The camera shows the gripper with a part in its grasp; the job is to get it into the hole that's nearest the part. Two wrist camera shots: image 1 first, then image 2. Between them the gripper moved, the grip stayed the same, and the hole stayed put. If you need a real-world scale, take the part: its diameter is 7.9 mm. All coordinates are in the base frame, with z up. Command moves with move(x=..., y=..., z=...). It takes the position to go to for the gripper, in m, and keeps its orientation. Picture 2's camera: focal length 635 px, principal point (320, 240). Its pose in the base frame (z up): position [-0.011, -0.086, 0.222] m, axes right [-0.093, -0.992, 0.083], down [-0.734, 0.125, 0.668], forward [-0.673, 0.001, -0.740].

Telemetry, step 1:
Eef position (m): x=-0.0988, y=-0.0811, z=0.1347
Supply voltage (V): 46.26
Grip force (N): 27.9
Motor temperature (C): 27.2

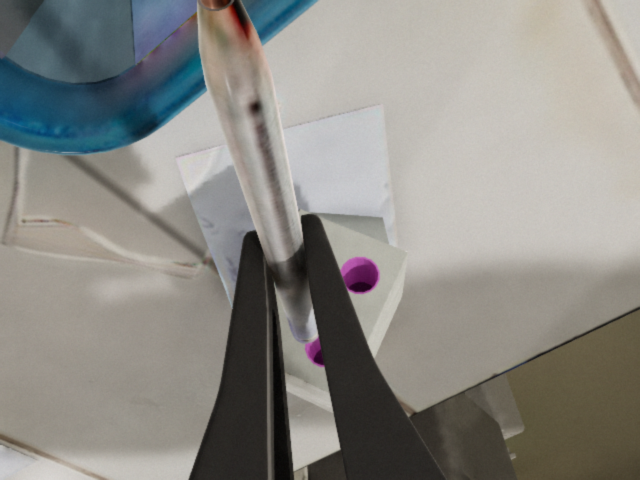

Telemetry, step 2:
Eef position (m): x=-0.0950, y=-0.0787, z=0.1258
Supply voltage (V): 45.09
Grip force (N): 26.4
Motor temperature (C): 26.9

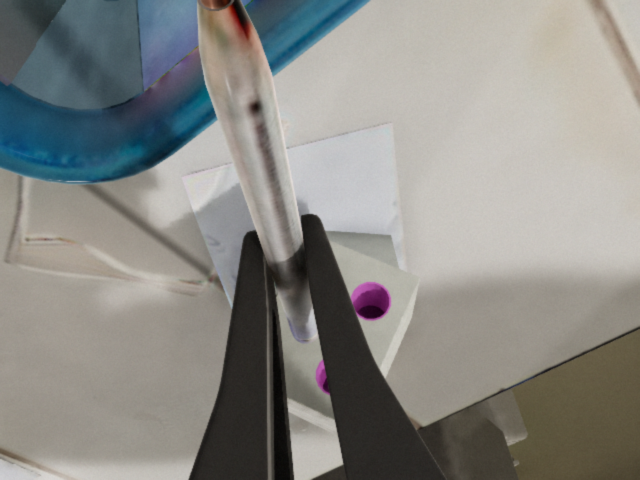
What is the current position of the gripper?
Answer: x=-0.0950, y=-0.0787, z=0.1258
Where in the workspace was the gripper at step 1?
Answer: x=-0.0988, y=-0.0811, z=0.1347
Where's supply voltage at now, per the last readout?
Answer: 45.09 V
